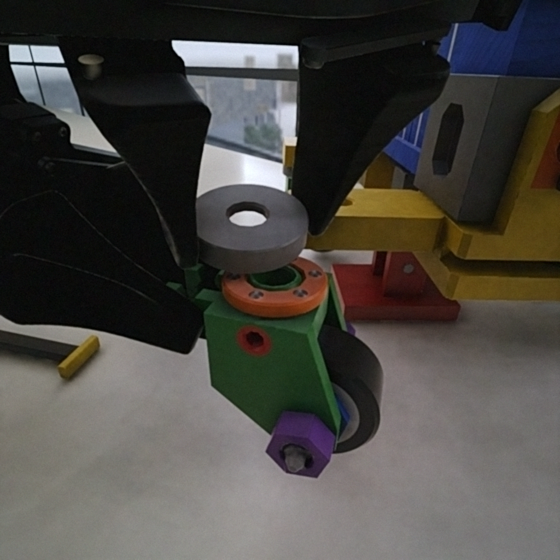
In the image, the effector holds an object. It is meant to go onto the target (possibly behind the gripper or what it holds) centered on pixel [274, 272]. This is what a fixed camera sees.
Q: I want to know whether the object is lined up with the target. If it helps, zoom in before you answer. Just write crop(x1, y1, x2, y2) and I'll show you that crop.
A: crop(90, 90, 370, 370)
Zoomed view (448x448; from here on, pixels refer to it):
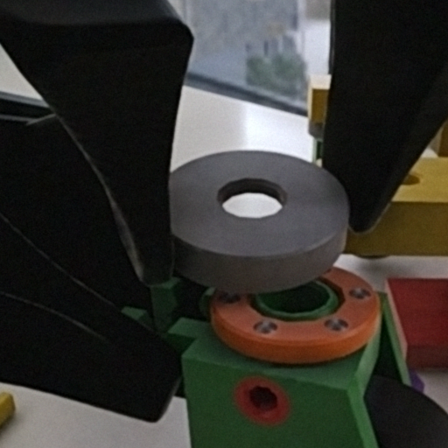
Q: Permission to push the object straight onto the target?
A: Not yet. Swing the object's top 13 deg away from the viewer, pivoting on its bottom. Shift the object 10.4 mm to the right and 15.6 mm toward the viewer. Then slide it straight on.
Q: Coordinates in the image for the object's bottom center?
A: [252, 232]
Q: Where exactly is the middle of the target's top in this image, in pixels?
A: [295, 292]
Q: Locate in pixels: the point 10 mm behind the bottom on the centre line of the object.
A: [252, 198]
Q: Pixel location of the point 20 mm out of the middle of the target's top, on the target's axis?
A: [296, 212]
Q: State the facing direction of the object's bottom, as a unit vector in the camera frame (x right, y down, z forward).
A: [-0.06, 0.73, 0.68]
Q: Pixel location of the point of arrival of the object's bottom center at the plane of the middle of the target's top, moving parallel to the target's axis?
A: [253, 263]
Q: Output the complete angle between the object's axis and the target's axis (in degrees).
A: 13
